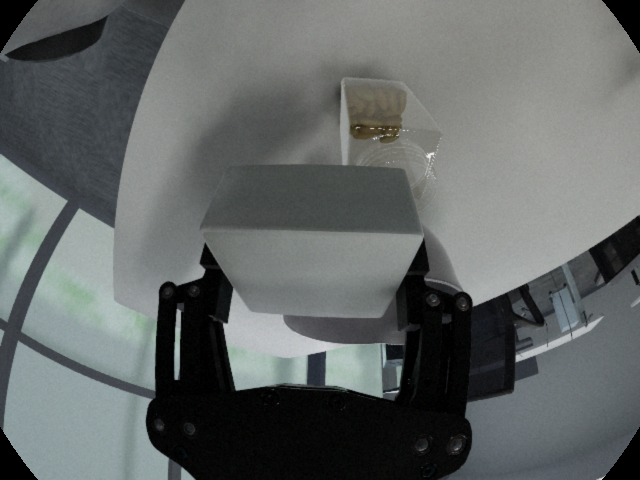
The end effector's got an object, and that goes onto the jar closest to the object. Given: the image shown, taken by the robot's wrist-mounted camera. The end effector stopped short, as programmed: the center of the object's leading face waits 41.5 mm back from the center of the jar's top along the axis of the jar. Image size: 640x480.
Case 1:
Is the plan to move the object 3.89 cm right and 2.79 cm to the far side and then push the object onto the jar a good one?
Yes. It's already straight, so go ahead.
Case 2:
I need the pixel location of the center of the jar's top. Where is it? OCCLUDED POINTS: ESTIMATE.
(399, 192)
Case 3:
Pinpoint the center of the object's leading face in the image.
(316, 225)
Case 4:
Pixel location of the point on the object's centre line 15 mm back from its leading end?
(314, 258)
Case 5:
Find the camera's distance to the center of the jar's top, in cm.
14.5 cm
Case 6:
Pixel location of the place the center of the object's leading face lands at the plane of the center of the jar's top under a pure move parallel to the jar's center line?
(319, 161)
